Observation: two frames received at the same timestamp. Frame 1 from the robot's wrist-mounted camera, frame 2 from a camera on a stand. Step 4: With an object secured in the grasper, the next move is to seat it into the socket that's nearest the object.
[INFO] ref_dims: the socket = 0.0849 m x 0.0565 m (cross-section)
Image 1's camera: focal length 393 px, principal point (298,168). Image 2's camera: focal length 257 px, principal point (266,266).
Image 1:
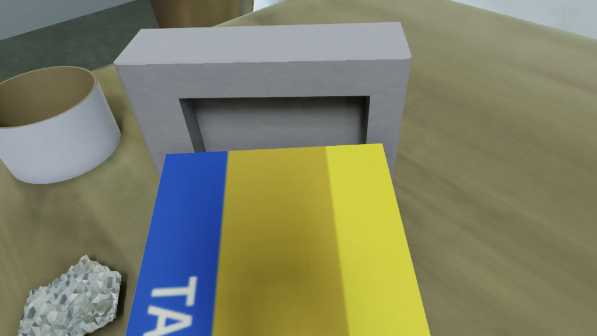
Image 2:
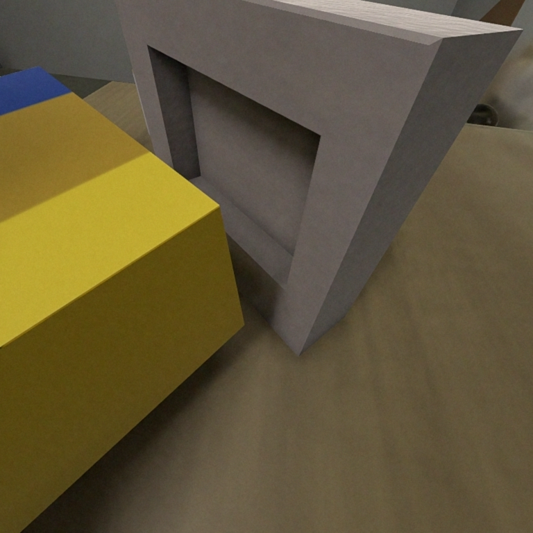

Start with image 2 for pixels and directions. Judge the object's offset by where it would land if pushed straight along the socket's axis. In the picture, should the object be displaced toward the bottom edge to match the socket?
No
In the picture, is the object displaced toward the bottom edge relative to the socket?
Yes
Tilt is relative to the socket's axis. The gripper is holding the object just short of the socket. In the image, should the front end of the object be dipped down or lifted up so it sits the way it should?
down
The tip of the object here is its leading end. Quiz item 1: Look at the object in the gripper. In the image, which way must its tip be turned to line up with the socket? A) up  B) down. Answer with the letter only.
B
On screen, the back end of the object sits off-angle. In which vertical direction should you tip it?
Up
